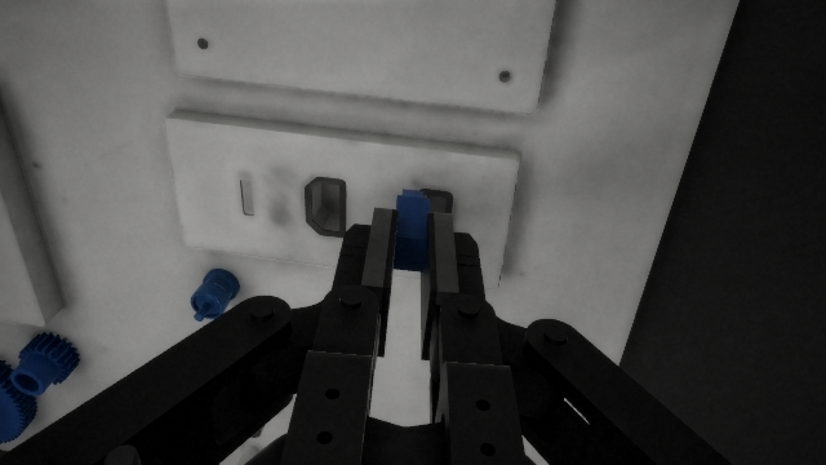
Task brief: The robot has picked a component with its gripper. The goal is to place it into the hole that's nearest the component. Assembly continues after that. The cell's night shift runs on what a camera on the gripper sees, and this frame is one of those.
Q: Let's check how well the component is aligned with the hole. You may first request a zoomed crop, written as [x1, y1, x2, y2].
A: [290, 80, 530, 320]
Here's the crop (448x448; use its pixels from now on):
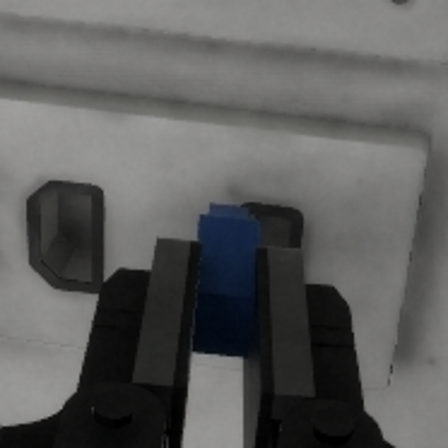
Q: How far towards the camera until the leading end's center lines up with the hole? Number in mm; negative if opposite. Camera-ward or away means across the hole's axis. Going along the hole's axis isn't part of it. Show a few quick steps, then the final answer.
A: Leading end at (223, 256), hole at (266, 263)
Gap along the axis ≈ 12.7 mm
Pushed straight in, it lands at (234, 219)
Its miss has a component of 34.3 px closer to the camera
Scale that way ≈ 4.86 px/mm
Offset = 34.3 / 4.86 = 7.1 mm
=> -7.1
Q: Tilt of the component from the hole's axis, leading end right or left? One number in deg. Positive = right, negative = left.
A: -6
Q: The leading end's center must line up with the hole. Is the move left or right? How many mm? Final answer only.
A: right, 7.4 mm
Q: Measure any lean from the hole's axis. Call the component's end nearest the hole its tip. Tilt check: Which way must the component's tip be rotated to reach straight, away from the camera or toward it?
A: The tip must be rotated 10° toward the camera.
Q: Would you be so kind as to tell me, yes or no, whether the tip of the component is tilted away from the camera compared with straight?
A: Yes
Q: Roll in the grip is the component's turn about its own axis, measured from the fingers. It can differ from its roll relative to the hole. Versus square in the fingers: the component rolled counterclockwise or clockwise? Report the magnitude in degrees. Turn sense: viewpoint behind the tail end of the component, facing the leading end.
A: clockwise, 1°
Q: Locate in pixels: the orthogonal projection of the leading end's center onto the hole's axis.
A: (256, 302)
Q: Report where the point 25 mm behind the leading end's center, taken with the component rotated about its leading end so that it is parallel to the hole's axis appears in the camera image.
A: (196, 341)
